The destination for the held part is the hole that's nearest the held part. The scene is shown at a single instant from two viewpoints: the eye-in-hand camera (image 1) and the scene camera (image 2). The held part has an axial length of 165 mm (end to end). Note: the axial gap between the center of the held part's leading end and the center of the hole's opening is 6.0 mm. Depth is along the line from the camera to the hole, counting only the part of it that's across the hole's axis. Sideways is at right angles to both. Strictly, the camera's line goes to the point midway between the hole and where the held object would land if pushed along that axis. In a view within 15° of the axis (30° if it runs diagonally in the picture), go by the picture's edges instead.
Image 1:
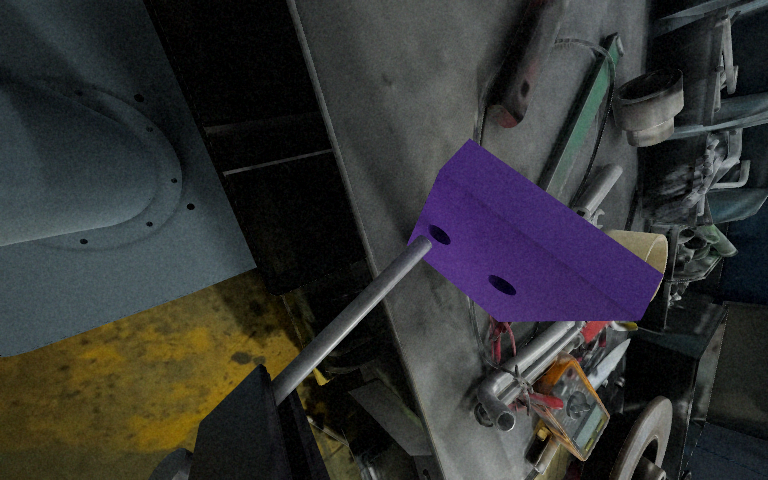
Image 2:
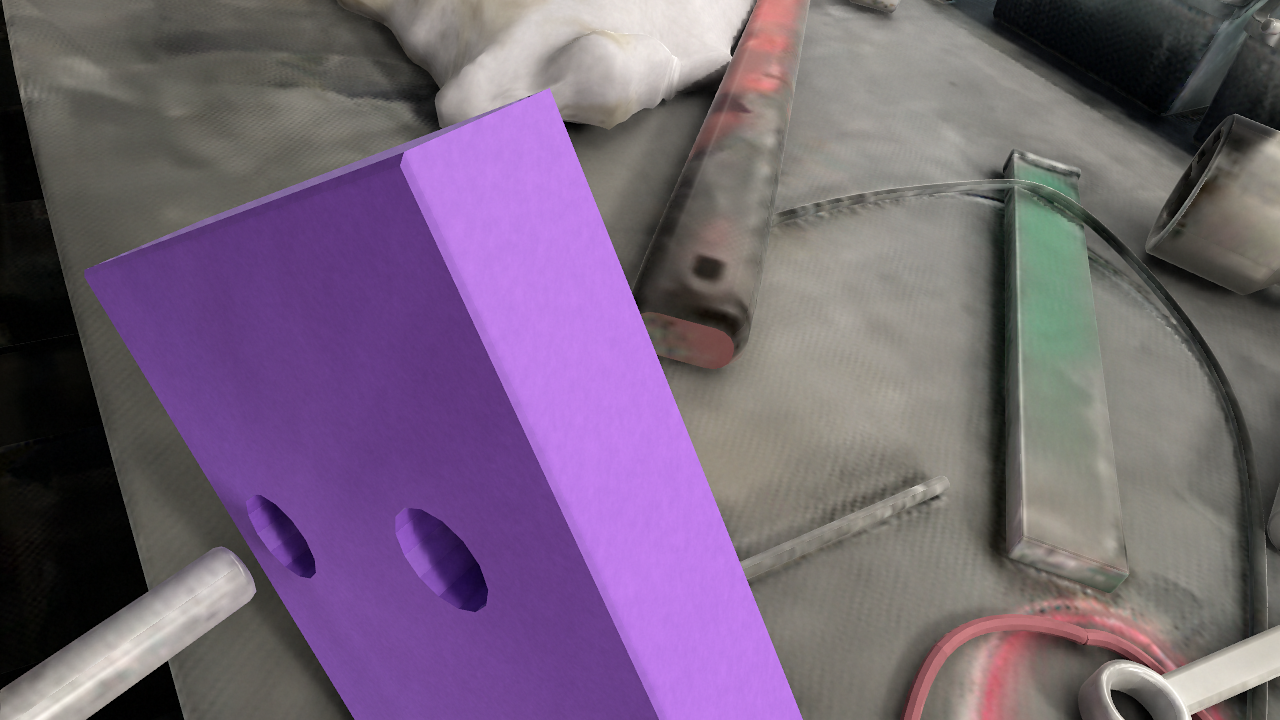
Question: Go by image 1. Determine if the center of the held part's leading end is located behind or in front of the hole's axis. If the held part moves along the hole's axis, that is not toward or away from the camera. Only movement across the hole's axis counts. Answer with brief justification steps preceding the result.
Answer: Image 1: leading end at (426, 240), hole at (438, 234)
Image 2: leading end at (240, 568), hole at (280, 536)
Let g be the gap along the axis, d the offset away from image 1's camera, and s the offset to the right in image 1
s ≈ -2.9 mm
In image 1 it looks 6.1 mm out along the axis: 0.92 g + 0.4 d = 6.1
In image 2 it looks 0.3 mm across the axis (down is positive): 0.93 d + 0.37 s = 0.3
Solving: g = 6.0 mm, d = 1.5 mm
=> behind

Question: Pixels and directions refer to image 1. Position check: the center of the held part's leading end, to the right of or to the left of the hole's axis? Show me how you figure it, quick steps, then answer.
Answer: Leading end at (426, 240), hole at (438, 234)
Gap along the axis ≈ 6.0 mm
Pushed straight in, it lands at (433, 232)
Its miss has a component of 5.6 px to the left
Scale that way ≈ 1.94 px/mm
Offset = 5.6 / 1.94 = 2.9 mm
=> left

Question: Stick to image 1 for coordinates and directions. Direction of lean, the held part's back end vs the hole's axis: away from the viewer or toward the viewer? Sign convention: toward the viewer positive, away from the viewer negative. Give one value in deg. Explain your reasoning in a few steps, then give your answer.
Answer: If it were straight, the held part would be seen about 69° from end-on
It's seen about 68° from end-on
Its back end leans 69 - 68 = 1° toward the viewer, so its leading end points away from the viewer
=> 1

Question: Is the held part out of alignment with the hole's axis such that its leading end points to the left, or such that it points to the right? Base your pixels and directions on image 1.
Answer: right
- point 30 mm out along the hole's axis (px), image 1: (401, 278)
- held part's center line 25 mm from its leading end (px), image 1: (393, 273)
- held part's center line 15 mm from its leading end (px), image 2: (140, 636)
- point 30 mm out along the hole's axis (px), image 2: (79, 684)
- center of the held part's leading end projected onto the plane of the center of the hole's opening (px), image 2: (275, 542)

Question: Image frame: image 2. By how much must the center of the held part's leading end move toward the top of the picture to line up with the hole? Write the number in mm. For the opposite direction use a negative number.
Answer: 0.3
